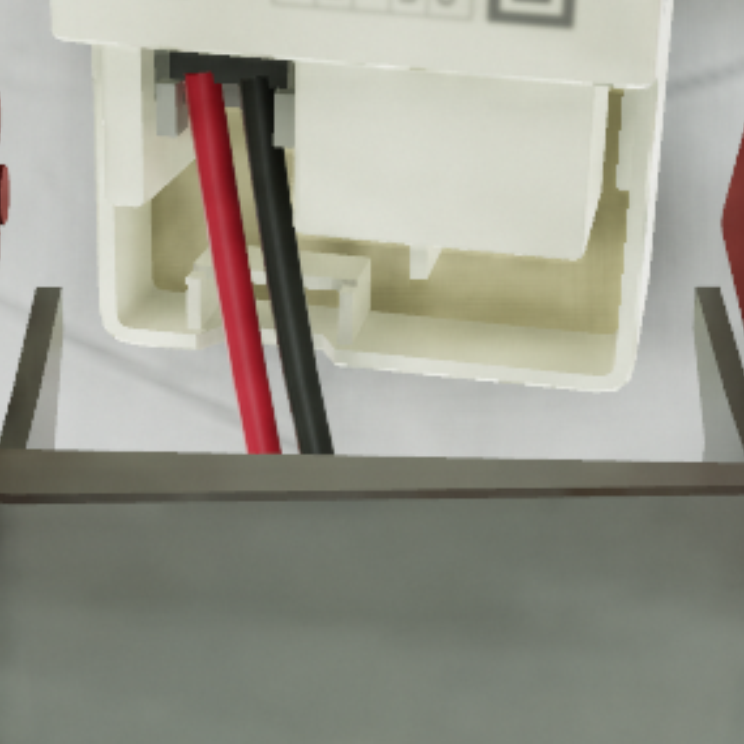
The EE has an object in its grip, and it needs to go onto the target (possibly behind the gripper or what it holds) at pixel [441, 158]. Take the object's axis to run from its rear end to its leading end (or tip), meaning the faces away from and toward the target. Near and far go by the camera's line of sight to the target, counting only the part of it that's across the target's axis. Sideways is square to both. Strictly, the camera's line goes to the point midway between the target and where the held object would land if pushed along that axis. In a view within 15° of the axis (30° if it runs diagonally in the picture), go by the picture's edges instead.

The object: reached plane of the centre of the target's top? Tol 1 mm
no
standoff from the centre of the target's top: 2.3 cm
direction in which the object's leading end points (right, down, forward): [-0.08, -0.53, 0.85]
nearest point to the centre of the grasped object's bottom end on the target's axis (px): [369, 278]
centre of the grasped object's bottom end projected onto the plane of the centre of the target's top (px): [449, 304]
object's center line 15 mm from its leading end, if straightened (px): [318, 590]
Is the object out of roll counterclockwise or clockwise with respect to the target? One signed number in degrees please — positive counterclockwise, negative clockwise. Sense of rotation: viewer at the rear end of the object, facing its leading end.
-1
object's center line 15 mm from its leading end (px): [388, 644]
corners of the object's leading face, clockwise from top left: [35, 286], [719, 286], [676, 593], [69, 605]
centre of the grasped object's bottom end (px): [381, 452]
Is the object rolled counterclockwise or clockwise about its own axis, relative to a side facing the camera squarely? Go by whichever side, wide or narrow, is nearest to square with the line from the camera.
clockwise
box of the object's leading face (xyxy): [35, 286, 719, 605]
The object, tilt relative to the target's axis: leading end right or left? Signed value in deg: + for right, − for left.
-16
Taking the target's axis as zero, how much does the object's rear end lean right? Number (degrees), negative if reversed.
16
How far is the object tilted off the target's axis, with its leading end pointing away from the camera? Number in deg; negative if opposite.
-6
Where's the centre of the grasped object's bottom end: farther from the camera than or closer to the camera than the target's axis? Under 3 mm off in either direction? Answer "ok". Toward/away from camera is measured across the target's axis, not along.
farther
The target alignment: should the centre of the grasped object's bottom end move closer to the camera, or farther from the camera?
closer
